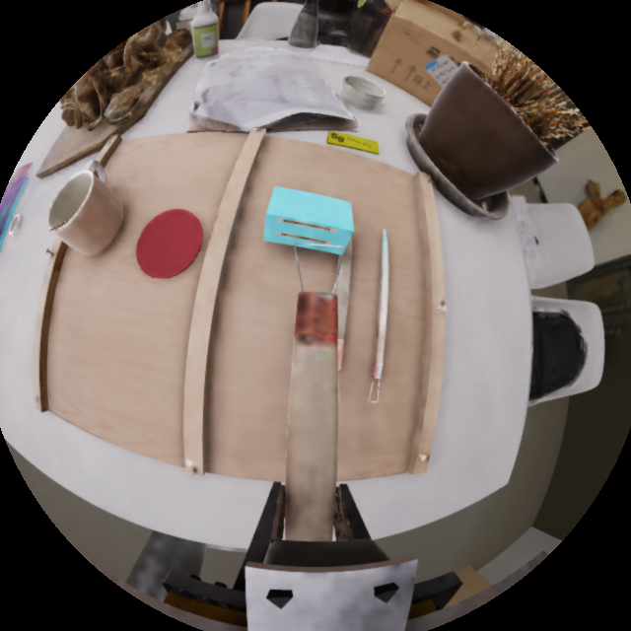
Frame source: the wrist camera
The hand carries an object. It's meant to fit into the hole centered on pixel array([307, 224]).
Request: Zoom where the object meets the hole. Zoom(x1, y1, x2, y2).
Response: zoom(180, 190, 460, 470)
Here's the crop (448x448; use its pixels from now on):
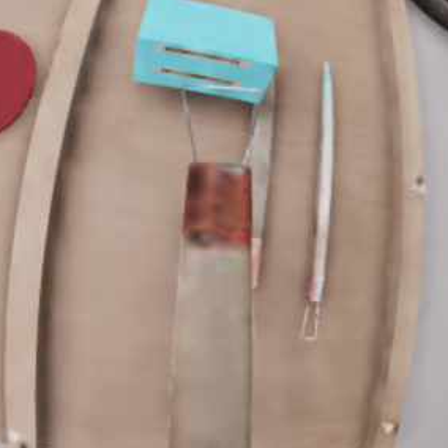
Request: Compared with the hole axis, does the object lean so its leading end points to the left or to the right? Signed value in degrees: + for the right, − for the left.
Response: 0
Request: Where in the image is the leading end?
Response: x=223, y=86
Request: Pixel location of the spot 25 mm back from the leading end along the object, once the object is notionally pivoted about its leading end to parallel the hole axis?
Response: x=221, y=124
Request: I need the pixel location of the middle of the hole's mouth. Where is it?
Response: x=203, y=55
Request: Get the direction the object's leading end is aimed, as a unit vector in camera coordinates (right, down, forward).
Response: [0.04, -0.89, 0.46]
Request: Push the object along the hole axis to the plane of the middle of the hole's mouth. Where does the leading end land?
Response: x=224, y=54
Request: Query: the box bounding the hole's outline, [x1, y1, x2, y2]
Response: [164, 47, 241, 63]
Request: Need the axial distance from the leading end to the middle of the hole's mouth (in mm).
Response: 25.2
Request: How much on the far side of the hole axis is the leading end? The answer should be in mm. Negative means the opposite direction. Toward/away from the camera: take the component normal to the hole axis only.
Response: -1.2
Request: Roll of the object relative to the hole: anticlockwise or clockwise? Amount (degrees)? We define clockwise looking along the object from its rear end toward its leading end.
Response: 10° anticlockwise
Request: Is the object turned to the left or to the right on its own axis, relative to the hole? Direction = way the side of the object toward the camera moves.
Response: left
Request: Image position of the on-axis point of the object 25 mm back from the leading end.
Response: x=221, y=124
